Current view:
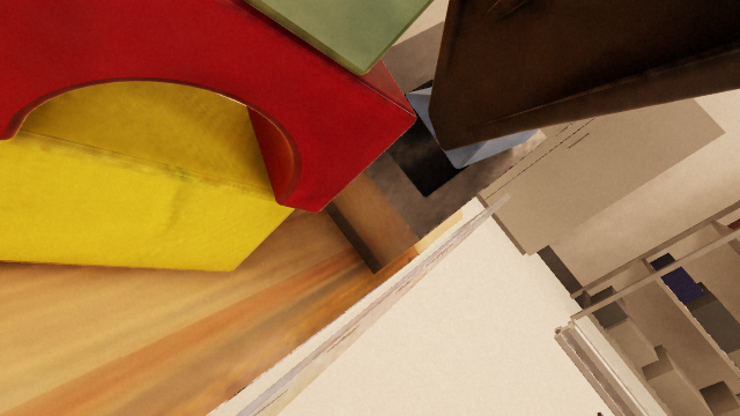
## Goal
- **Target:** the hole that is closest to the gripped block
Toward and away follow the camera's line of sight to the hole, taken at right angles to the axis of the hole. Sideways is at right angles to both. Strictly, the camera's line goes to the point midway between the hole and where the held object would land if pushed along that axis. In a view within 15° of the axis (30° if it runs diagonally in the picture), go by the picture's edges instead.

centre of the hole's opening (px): (429, 134)
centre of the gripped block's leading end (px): (465, 120)
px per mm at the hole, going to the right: 3.3
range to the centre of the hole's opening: 12.4 cm
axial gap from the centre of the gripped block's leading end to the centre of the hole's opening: 3.1 mm
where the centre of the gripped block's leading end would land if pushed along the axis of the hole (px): (460, 126)

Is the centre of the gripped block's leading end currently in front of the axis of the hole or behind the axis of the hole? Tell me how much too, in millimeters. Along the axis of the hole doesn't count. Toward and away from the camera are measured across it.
behind, 9.9 mm

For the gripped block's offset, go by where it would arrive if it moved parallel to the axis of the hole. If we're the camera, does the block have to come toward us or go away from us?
toward us

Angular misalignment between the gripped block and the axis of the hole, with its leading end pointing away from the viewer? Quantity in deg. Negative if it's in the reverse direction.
-8

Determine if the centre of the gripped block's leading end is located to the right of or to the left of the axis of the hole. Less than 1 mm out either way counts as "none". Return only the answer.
right

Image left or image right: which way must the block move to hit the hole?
Image left

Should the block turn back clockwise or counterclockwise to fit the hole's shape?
counterclockwise

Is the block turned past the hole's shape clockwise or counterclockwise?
clockwise

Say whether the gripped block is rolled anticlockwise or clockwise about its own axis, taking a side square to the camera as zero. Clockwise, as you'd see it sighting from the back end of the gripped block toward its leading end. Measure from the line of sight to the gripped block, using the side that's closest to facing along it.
clockwise
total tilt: 9 degrees
